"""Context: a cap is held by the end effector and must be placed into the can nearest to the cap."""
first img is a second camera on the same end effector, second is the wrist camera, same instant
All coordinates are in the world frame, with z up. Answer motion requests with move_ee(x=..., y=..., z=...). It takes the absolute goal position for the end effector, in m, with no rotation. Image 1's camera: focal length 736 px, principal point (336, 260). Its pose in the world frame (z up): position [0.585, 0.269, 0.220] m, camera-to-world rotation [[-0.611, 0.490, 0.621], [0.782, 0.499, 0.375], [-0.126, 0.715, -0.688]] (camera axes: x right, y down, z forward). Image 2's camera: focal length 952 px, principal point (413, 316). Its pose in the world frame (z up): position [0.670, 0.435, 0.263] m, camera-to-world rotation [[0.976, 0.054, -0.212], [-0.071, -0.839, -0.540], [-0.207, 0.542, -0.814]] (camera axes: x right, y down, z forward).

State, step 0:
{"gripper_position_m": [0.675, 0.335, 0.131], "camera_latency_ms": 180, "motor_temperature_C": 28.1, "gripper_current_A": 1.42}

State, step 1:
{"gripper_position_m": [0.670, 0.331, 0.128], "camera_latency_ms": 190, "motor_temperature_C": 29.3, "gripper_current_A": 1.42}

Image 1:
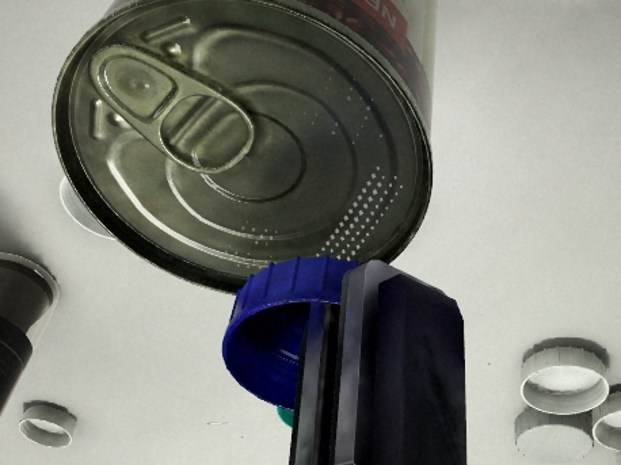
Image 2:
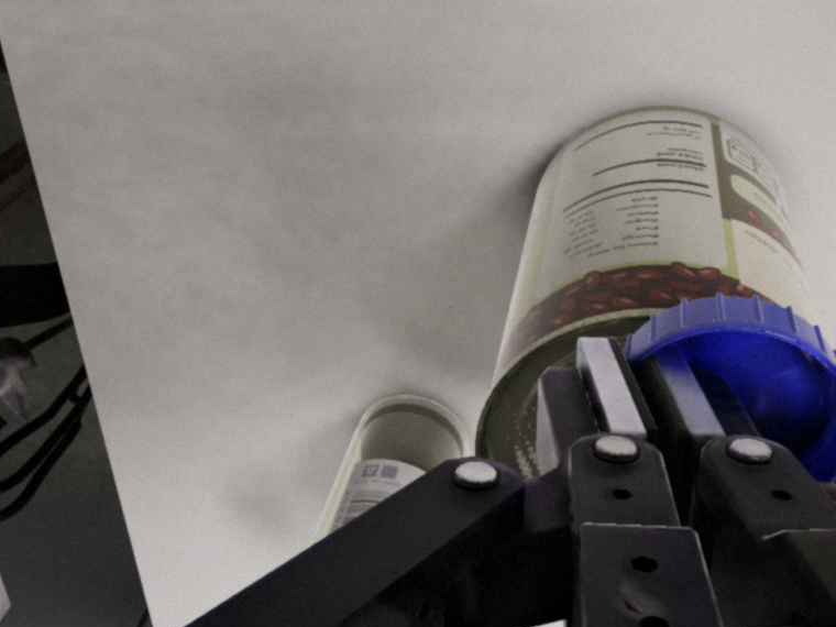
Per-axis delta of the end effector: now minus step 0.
[-0.005, -0.004, -0.003]

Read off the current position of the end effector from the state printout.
[0.670, 0.331, 0.128]

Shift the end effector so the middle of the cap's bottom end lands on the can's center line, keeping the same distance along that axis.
move_ee(x=0.661, y=0.300, z=0.128)
